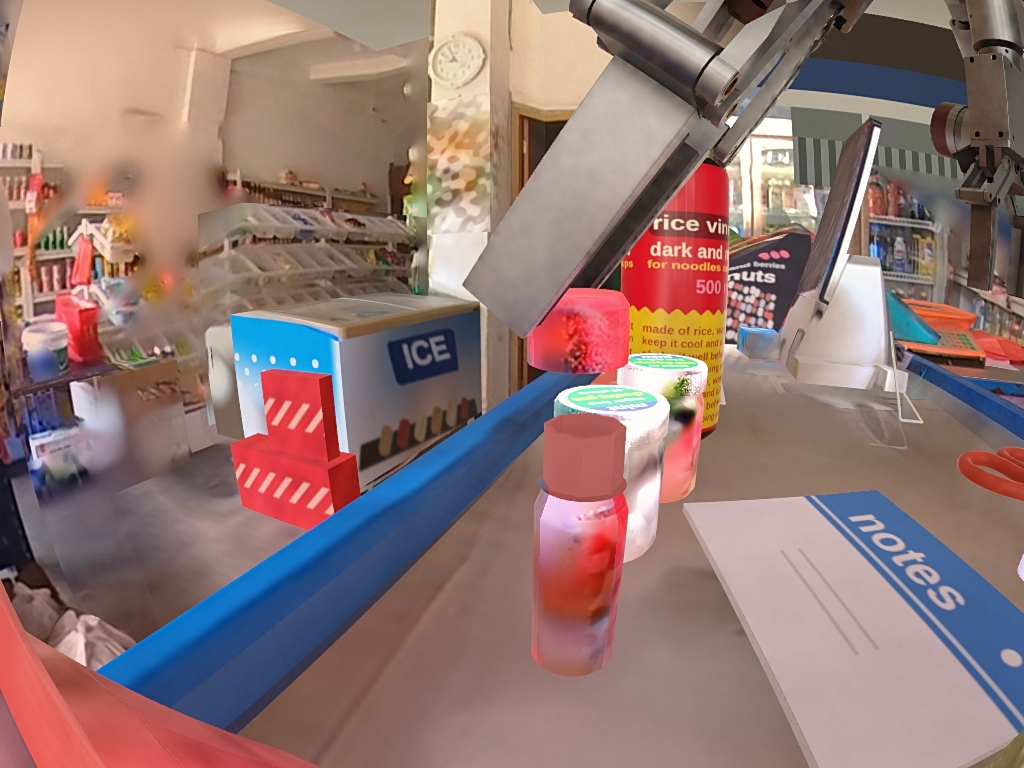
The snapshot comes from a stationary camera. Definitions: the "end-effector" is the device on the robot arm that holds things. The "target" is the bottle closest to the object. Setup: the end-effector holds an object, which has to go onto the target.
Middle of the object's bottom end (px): x=577, y=360
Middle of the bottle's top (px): x=585, y=425
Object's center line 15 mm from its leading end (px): x=577, y=308
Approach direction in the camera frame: [0.01, 0.97, 0.24]
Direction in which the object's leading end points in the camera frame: [0.03, 0.95, 0.30]
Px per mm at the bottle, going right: 3.5
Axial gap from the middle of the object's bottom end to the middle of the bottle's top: 17.8 mm
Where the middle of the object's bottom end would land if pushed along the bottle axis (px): x=576, y=420

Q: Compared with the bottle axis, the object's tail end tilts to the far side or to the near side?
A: Near side

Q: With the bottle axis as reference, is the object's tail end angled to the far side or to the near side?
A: Near side

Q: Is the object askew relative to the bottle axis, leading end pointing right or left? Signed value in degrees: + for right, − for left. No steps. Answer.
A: 1

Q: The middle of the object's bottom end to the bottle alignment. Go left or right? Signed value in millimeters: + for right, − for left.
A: 2.6

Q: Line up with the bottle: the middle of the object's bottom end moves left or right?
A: Right

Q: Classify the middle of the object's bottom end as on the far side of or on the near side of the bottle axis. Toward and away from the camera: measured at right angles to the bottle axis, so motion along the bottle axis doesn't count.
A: Far side

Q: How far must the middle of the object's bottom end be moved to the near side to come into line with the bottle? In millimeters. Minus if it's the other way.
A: 4.0
